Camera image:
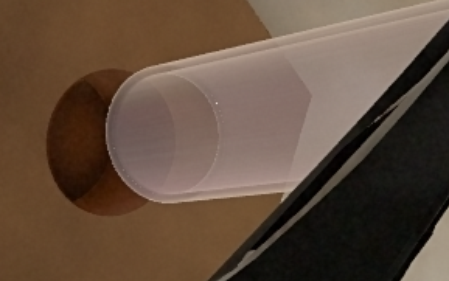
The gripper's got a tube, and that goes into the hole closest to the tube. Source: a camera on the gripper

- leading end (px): (166, 133)
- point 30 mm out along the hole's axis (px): (270, 154)
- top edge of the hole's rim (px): (118, 69)
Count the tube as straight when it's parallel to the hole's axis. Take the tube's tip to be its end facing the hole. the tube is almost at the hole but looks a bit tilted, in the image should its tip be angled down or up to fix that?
its tip should be angled up.
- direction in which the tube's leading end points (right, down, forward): [-0.55, 0.11, 0.83]
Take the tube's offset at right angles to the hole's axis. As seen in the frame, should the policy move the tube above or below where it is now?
Below
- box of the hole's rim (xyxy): [46, 68, 175, 216]
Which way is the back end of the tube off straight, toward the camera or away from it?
Toward the camera, by 2°.
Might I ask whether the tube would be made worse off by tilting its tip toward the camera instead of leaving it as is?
No
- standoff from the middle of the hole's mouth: 2.9 mm
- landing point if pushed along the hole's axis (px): (153, 133)
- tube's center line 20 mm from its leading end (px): (267, 117)
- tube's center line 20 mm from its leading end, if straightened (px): (271, 140)
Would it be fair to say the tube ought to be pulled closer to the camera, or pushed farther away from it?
pulled
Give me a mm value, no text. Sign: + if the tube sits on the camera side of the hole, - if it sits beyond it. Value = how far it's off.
-5.1
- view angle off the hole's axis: 29 degrees
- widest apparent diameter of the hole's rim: 148 px
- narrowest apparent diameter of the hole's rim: 129 px
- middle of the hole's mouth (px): (112, 142)
